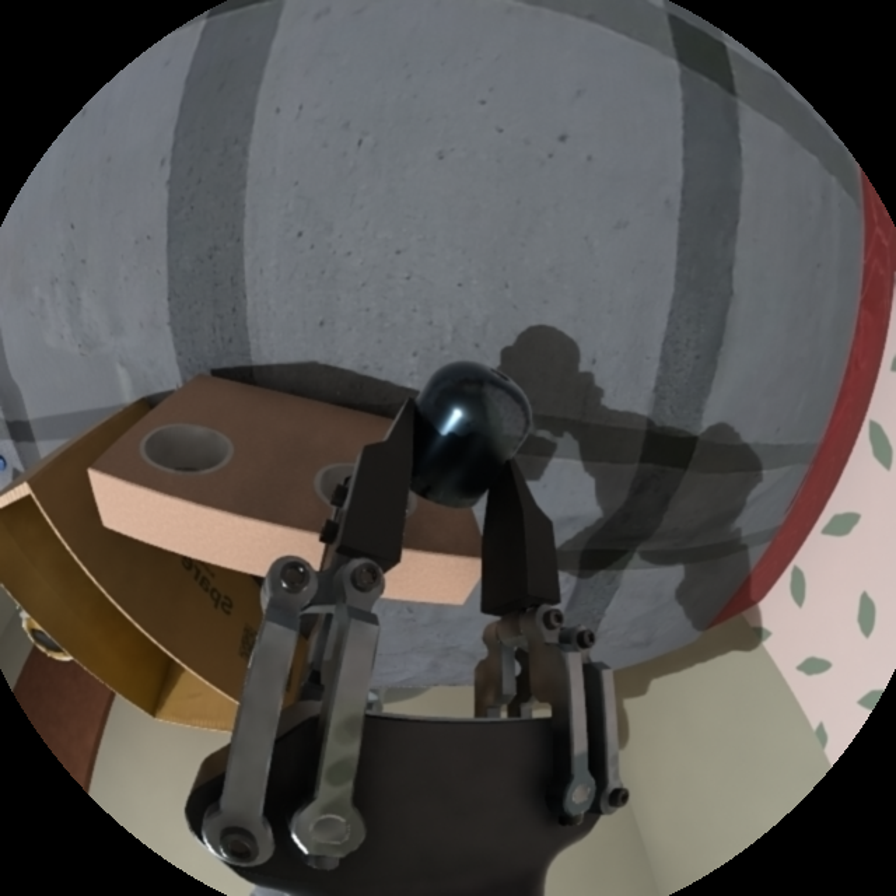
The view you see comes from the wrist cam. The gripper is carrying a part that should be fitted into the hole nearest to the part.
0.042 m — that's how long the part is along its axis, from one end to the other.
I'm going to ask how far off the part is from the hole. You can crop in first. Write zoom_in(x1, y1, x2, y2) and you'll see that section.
zoom_in(240, 270, 650, 680)
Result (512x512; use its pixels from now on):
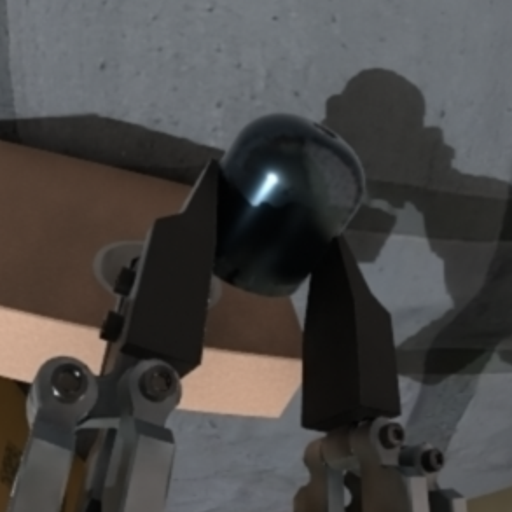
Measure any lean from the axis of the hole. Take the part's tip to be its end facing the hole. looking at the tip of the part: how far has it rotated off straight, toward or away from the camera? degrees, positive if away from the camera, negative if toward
+1.7°
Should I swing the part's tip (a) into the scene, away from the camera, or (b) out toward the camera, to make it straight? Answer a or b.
b
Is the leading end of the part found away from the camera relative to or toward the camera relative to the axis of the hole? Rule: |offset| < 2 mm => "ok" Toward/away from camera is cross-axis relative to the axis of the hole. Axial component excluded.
toward
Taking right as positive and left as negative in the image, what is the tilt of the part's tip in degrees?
-10.0°
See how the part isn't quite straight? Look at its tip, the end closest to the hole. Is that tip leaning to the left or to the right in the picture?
Left
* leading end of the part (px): [243, 255]
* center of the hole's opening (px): [158, 274]
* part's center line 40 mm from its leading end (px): [321, 136]
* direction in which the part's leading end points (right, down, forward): [-0.50, 0.76, 0.43]
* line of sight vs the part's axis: 59.9 degrees
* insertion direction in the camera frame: [-0.34, 0.84, 0.42]
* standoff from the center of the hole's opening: 21.7 mm
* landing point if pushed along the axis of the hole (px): [220, 311]
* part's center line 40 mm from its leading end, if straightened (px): [296, 122]
